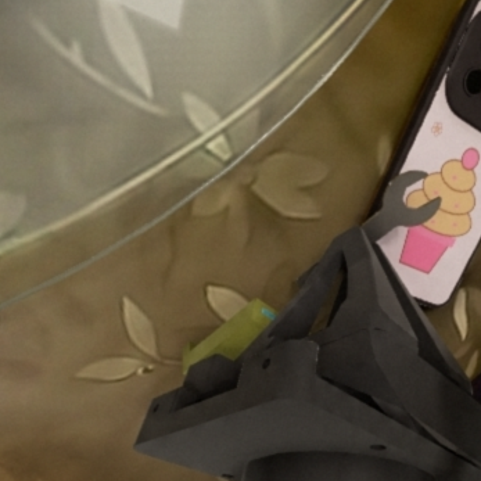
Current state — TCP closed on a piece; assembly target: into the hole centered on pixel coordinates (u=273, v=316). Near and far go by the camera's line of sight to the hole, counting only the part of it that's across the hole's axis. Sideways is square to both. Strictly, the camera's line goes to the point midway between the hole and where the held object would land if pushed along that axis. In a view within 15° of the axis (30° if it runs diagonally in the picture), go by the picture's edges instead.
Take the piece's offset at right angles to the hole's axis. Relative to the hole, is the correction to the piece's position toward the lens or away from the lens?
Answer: Toward the lens
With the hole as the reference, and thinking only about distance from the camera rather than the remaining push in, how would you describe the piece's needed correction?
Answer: Closer to the camera
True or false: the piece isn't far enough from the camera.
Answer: False
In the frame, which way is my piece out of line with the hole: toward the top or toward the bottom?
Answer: top
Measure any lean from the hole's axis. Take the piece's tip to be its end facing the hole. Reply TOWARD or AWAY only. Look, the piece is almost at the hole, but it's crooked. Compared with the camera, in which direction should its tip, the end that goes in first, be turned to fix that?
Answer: AWAY
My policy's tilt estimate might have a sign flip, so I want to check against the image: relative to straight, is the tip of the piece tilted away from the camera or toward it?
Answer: The tip is tilted toward the camera.
